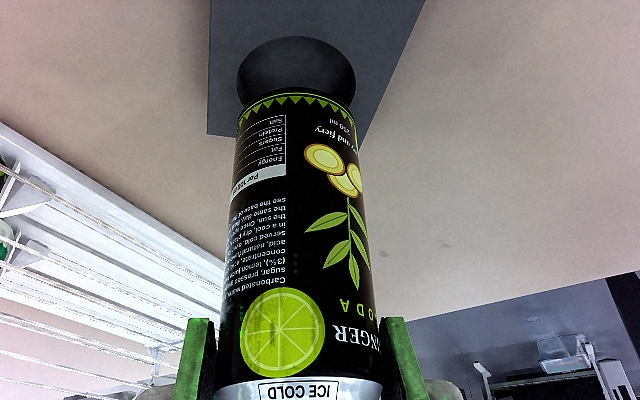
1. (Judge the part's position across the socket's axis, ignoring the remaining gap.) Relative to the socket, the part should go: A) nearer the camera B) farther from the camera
A

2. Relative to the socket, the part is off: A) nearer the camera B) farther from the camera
B

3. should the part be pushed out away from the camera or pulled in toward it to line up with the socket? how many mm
pulled in toward the camera, 10 mm

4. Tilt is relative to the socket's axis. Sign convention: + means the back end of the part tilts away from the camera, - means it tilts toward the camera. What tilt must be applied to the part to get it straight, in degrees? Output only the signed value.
-3.4
